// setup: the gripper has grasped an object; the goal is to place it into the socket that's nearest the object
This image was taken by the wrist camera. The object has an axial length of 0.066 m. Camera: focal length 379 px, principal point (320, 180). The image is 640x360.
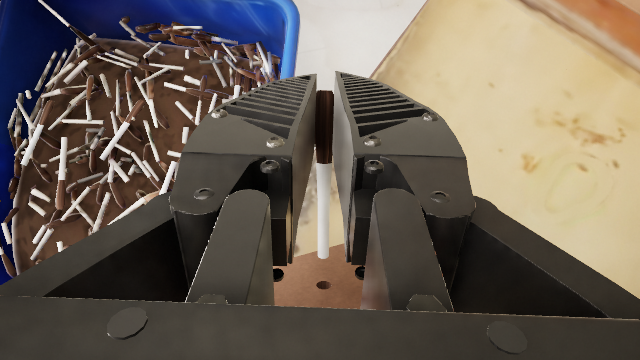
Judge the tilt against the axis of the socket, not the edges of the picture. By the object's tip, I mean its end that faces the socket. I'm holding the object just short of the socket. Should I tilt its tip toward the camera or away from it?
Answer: Toward the camera.
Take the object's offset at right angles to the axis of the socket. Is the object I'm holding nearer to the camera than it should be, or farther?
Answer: It's farther than it should be.
